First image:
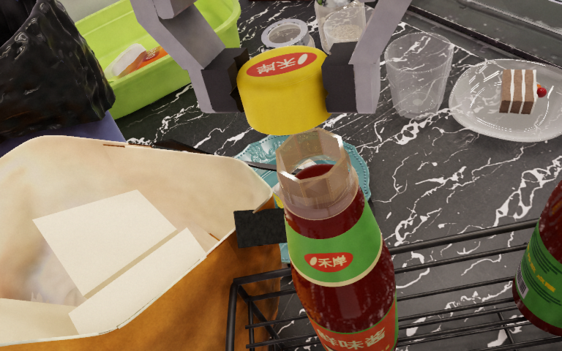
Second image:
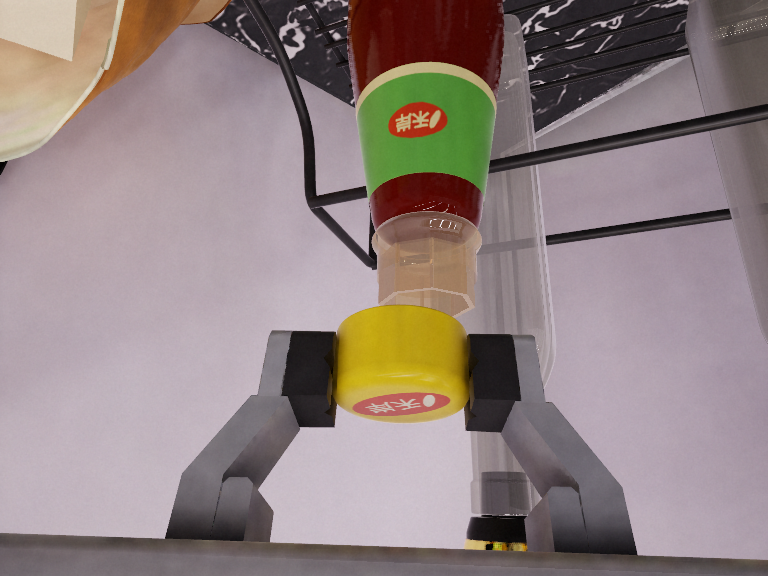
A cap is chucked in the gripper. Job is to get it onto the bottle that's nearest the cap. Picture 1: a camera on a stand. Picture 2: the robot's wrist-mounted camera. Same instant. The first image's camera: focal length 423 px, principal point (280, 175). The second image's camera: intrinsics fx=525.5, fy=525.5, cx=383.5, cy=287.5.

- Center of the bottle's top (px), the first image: (309, 153)
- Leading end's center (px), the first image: (290, 109)
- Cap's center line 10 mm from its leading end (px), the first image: (285, 83)
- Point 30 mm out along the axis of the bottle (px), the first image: (291, 87)
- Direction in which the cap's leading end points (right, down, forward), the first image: [0.19, 0.75, 0.64]
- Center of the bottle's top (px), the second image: (426, 305)
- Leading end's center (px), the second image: (401, 336)
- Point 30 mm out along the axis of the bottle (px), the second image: (427, 421)
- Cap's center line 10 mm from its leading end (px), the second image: (400, 375)
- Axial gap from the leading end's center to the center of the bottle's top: 11.7 mm
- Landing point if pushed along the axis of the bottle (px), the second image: (402, 291)
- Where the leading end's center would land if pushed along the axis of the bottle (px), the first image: (297, 132)
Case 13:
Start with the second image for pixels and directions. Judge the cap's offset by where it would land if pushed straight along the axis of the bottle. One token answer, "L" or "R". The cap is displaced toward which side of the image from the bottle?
L
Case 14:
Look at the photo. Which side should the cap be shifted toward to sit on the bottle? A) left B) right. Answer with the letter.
B
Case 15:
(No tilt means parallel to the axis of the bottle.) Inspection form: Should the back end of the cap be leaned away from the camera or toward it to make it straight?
The back end should be leaned 11° away from the camera.
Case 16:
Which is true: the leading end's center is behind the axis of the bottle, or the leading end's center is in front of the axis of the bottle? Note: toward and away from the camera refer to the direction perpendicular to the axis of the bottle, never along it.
In front
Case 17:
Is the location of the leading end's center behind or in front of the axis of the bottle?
In front
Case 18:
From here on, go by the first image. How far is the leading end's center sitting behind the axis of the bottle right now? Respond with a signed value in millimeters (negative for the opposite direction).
11.8
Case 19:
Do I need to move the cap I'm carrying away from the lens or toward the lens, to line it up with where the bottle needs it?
I need to move it toward the lens.
